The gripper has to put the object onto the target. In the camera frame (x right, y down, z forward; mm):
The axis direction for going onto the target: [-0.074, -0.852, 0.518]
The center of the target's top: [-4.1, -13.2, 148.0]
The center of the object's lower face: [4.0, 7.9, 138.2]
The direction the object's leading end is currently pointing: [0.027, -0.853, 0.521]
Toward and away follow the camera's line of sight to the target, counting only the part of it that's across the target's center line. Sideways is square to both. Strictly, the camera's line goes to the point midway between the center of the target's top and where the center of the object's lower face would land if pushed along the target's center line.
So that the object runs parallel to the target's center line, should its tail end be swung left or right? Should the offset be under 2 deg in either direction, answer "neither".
right

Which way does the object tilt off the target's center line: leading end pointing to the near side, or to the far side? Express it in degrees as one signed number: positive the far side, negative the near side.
0

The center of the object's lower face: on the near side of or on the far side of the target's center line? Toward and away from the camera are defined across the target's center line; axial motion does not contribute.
far side

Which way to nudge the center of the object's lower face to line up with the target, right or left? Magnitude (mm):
left, 6.2 mm
